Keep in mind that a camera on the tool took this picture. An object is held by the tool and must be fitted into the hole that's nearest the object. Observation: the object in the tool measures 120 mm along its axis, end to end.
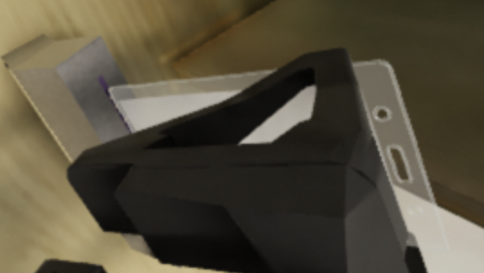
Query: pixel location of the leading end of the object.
[146, 156]

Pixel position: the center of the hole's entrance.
[147, 157]

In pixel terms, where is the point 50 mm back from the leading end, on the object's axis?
[235, 159]

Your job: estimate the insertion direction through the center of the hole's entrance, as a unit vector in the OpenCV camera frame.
[-0.72, 0.02, 0.70]

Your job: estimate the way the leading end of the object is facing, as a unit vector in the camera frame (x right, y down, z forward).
[-0.78, 0.09, 0.62]

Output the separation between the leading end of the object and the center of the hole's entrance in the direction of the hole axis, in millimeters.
4 mm

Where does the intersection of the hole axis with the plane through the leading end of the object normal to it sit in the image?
[152, 157]

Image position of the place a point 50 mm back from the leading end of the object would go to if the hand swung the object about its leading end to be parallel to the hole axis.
[228, 170]

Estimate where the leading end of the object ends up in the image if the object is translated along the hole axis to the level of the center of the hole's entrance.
[141, 155]

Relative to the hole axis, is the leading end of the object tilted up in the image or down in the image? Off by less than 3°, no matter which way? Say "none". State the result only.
Down

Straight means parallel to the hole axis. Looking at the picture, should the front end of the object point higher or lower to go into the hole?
higher

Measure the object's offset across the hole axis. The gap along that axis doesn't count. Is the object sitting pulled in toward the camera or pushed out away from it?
Pulled in toward the camera, 4 mm.

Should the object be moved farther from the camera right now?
Yes

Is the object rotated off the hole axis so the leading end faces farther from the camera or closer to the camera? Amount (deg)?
Closer, 4.0°

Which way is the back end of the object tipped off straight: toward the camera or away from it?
The back end is tipped away from the camera.

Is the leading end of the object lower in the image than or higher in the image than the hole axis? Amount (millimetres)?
0 mm
